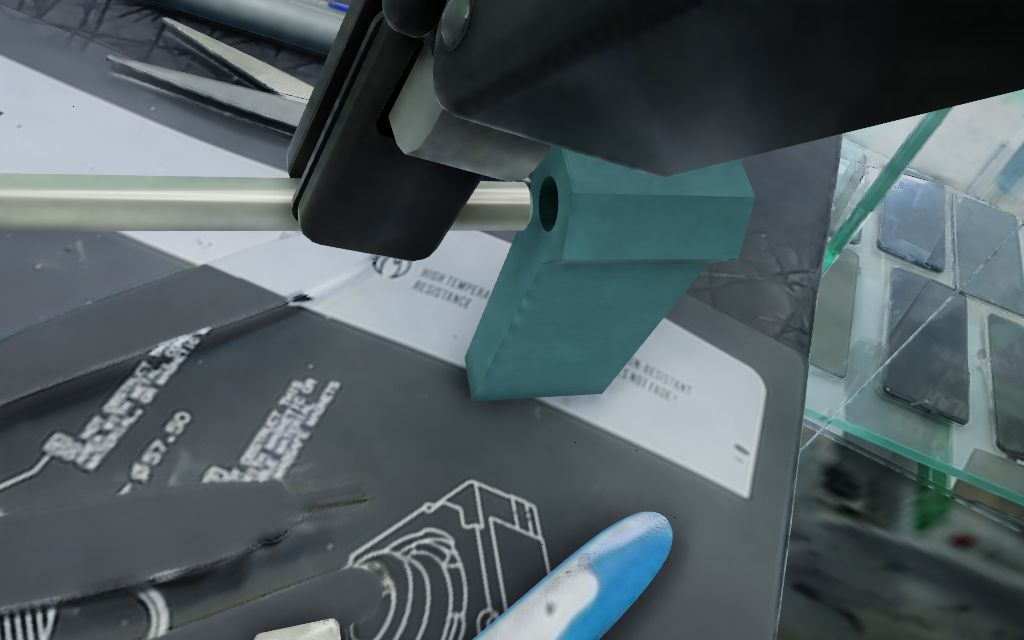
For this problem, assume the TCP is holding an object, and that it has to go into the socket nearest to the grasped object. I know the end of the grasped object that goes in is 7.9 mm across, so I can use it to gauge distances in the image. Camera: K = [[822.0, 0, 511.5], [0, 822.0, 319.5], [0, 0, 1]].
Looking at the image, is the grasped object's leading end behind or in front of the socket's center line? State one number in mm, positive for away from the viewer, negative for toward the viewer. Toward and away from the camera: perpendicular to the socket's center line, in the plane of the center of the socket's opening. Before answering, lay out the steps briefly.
Leading end at (526, 206), socket at (548, 203)
Gap along the axis ≈ 5.1 mm
Pushed straight in, it lands at (555, 206)
Its miss has a component of 7.7 px toward the viewer
Scale that way ≈ 2.11 px/mm
Offset = 7.7 / 2.11 = 3.6 mm
Answer: -3.6
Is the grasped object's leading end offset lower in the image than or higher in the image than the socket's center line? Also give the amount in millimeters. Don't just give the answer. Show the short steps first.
Leading end at (526, 206), socket at (548, 203)
Gap along the axis ≈ 5.1 mm
Pushed straight in, it lands at (555, 206)
Its miss has a component of 2.9 px toward the bottom of the picture
Scale that way ≈ 5.99 px/mm
Offset = 2.9 / 5.99 = 0.5 mm
Answer: 0.5 mm lower
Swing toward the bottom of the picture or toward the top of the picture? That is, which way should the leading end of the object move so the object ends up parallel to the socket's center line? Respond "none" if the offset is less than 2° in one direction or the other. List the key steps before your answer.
Leading end at (526, 206)
50 mm back along its center line: (203, 203)
If it were straight, that would be at (203, 200)
The difference has a component of 3.0 px toward the bottom of the picture
At about 6.91 px/mm, that's 3.0 / 6.91 = 0.4 mm
Its back end leans asin(0.4 / 50) = 0° that way
Answer: none
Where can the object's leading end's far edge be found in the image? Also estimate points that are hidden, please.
(519, 206)
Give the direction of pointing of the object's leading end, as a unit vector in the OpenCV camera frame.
[0.95, -0.03, 0.30]
